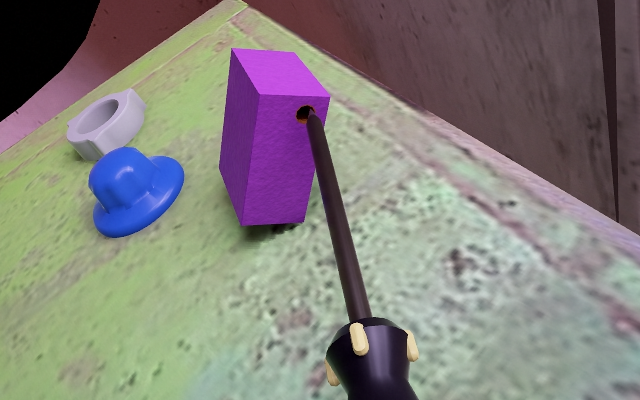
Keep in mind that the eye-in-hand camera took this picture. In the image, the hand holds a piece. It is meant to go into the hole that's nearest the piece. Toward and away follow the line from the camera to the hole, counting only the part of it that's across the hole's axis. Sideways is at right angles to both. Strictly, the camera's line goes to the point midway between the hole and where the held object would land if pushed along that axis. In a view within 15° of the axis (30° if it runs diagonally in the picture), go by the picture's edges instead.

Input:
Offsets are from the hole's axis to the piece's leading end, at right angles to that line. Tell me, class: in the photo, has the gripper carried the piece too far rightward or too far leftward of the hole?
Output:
It has carried it too far rightward.

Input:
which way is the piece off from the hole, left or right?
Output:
right

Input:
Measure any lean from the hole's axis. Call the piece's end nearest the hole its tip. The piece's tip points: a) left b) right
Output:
b

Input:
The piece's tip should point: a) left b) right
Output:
a

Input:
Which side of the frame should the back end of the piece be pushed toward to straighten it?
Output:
Right

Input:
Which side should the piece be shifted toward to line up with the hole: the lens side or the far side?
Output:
the far side

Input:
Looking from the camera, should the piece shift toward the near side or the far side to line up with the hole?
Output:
Far side

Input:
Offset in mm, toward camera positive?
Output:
3.3 mm
